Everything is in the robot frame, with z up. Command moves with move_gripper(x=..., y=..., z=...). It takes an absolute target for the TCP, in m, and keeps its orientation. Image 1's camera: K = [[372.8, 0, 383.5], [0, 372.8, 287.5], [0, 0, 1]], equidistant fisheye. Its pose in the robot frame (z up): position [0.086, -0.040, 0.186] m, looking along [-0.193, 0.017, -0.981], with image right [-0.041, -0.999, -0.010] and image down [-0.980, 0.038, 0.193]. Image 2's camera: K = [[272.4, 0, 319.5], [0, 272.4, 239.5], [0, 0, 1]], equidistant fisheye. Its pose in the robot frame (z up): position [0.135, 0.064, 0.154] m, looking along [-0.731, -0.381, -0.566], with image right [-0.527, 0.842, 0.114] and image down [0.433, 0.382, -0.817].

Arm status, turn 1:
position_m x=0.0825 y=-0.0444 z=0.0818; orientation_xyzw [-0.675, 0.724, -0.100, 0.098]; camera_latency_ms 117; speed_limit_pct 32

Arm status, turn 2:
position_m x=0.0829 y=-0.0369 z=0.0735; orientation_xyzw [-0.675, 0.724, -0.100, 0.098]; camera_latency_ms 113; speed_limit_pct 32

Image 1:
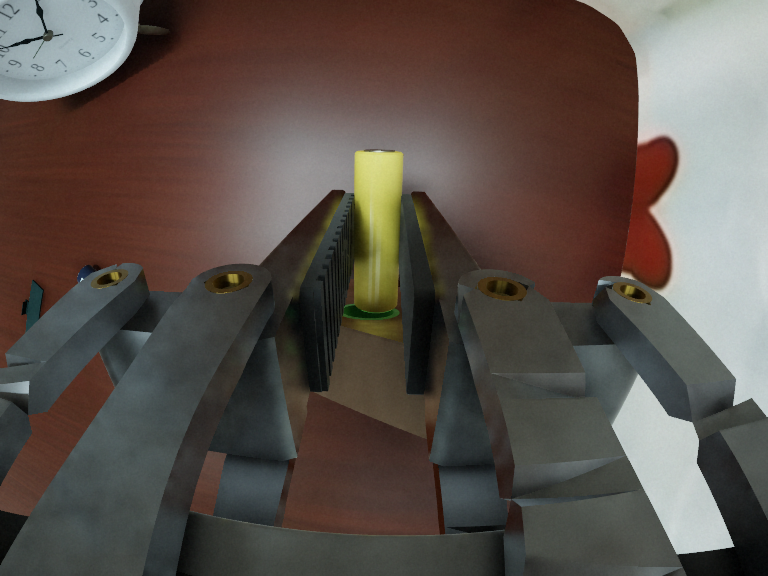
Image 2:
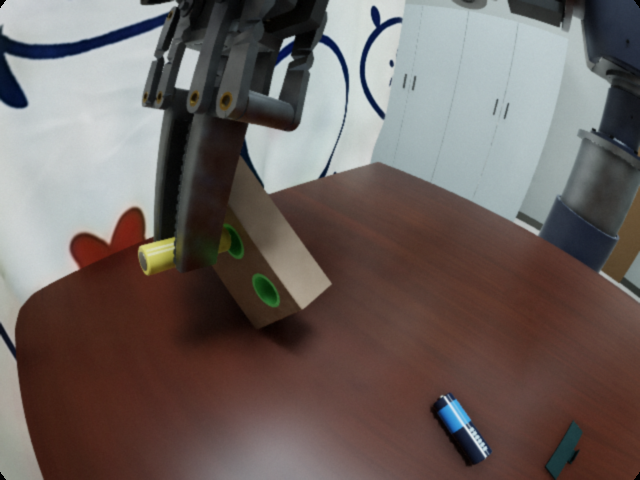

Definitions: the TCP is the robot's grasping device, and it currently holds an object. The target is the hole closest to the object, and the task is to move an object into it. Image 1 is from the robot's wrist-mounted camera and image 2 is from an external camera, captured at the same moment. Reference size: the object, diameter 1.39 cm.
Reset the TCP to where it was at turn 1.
move_gripper(x=0.0825, y=-0.0444, z=0.0818)
